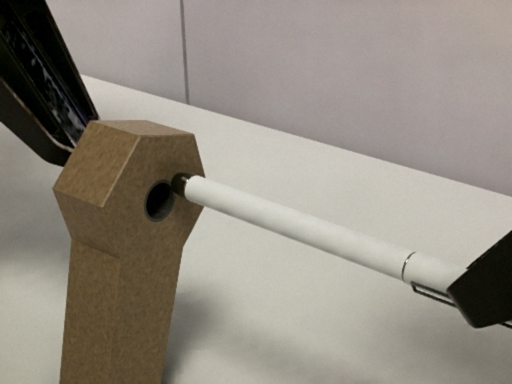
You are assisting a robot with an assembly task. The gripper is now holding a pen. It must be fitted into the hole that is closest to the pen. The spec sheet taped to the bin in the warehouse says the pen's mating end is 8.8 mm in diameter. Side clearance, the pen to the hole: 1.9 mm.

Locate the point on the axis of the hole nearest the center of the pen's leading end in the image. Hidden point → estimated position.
(167, 203)
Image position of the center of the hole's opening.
(160, 200)
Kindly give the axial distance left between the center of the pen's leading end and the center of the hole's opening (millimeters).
3.4 mm
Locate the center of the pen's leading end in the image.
(174, 181)
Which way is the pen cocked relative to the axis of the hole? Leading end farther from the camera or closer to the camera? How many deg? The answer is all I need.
Farther, 1°
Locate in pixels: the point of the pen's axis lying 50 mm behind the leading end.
(292, 224)
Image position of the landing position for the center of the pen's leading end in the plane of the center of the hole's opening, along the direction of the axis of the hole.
(167, 178)
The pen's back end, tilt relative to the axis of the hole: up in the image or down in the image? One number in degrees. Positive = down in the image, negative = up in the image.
+1
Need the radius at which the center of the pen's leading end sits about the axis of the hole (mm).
7.8 mm
